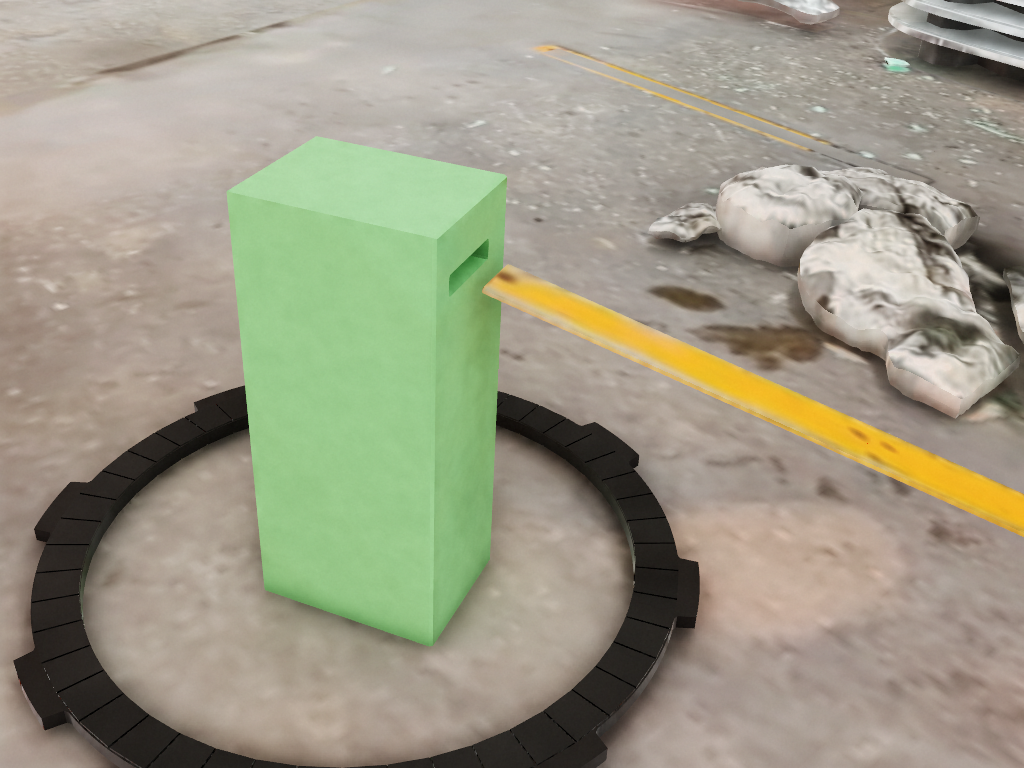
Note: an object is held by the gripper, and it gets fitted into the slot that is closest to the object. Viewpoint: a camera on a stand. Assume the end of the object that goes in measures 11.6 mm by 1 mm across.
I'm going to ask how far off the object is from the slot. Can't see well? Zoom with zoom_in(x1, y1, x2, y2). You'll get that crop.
zoom_in(350, 80, 680, 410)
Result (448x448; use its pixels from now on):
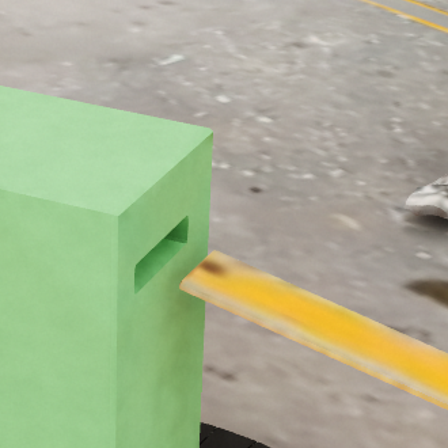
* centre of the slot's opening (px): (162, 253)
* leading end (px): (195, 267)
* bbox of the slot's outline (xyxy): [134, 213, 188, 296]
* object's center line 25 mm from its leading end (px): (404, 360)
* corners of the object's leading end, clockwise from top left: (179, 280), (214, 248), (211, 256), (176, 288)
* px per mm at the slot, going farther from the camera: 3.3
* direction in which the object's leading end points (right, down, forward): [-0.90, -0.41, 0.15]
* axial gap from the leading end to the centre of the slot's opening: 3 mm
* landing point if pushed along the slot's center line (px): (171, 262)
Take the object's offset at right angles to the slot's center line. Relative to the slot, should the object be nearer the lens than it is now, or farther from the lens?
Nearer
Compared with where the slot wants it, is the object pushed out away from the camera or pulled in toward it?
Pushed out
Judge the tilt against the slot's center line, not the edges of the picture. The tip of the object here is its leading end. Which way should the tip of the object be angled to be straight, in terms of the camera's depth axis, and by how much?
Away from the camera, 8°
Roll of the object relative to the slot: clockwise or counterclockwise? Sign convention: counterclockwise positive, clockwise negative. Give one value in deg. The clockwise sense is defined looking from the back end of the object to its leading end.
-7
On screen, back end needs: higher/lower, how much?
Higher, 11°
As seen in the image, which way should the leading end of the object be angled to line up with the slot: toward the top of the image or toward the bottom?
bottom
